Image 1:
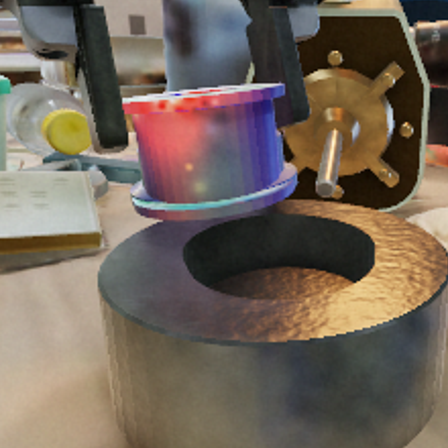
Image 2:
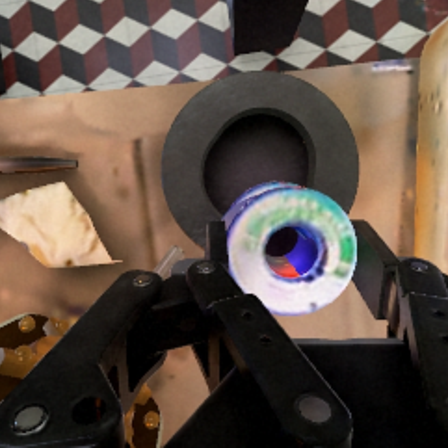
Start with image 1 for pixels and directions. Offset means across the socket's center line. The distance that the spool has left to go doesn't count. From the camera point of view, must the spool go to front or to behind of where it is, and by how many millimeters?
To front, 30 mm

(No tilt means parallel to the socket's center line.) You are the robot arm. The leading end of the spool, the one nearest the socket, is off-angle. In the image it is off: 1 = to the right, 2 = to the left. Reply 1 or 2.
1

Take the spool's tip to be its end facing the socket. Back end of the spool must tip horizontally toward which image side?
Right

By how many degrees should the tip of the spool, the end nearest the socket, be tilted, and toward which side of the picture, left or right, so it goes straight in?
6° to the left

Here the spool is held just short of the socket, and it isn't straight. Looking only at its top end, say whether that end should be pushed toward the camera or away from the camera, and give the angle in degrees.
Toward the camera, 2°

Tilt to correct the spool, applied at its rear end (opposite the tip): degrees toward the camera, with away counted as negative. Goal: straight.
2°

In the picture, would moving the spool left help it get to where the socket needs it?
No
